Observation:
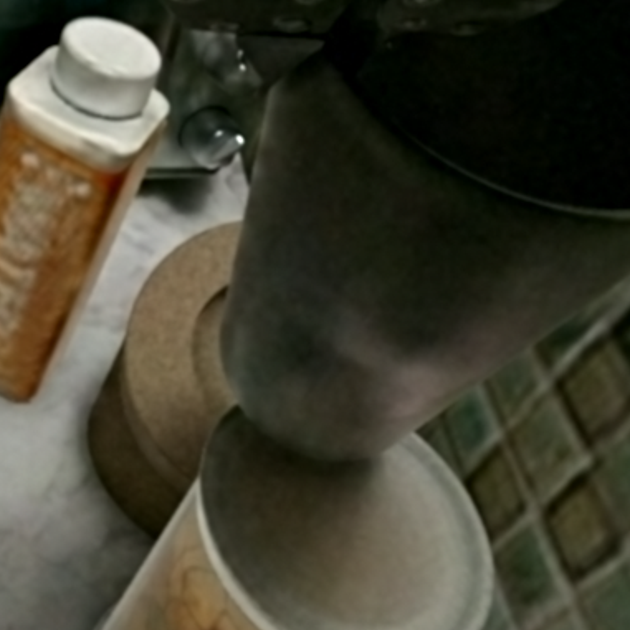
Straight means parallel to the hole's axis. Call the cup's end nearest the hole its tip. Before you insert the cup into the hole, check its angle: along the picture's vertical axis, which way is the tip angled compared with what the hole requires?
Down

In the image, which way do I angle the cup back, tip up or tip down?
Tip up

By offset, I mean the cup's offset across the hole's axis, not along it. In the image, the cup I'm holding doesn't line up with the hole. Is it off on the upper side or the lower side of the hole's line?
lower

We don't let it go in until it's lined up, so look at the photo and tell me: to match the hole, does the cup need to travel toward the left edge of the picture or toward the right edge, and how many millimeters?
Toward the right edge, 6.7 mm
